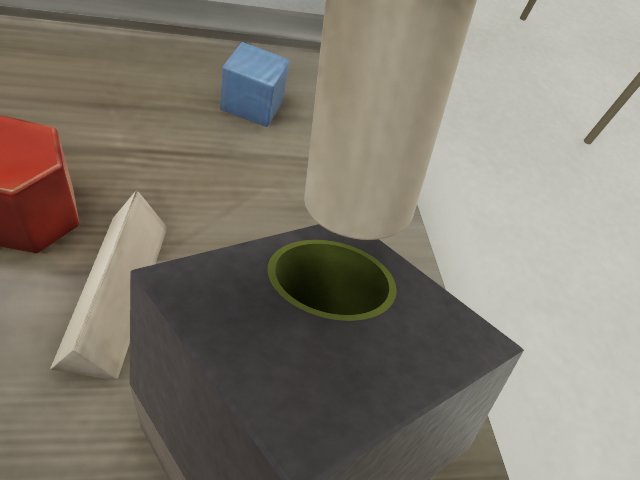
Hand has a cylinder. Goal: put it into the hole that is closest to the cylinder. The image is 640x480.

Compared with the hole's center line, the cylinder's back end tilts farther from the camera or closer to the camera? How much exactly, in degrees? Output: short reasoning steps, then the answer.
If it were straight, the cylinder would be seen about 63° from end-on
It's seen about 52° from end-on
Its back end leans 63 - 52 = 11° closer to the camera, so its leading end points farther from the camera
So: closer, 11 deg
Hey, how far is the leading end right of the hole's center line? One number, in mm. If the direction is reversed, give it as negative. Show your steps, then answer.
Leading end at [358, 204], hole at [332, 276]
Gap along the axis ≈ 22.4 mm
Pushed straight in, it lands at [340, 270]
Its miss has a component of 6.2 px right
Scale that way ≈ 3.47 px/mm
Offset = 6.2 / 3.47 = 1.8 mm
So: 1.8
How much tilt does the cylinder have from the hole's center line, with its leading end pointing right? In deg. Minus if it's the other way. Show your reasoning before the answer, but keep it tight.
Leading end at [358, 204]
50 mm back along its center line: [396, 13]
If it were straight, that would be at [412, 6]
The difference has a component of 13.9 px left
At about 4.72 px/mm, that's 13.9 / 4.72 = 2.9 mm
Its back end leans asin(2.9 / 50) = 3° that way, so its leading end points right
So: 3
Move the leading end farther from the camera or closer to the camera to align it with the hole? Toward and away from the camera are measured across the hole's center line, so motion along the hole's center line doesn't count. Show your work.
Leading end at [358, 204], hole at [332, 276]
Gap along the axis ≈ 22.4 mm
Pushed straight in, it lands at [340, 270]
Its miss has a component of 7.3 px farther from the camera
Scale that way ≈ 1.97 px/mm
Offset = 7.3 / 1.97 = 3.7 mm
So: closer
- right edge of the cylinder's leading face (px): [413, 216]
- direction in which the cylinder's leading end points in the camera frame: [-0.10, 0.74, 0.67]
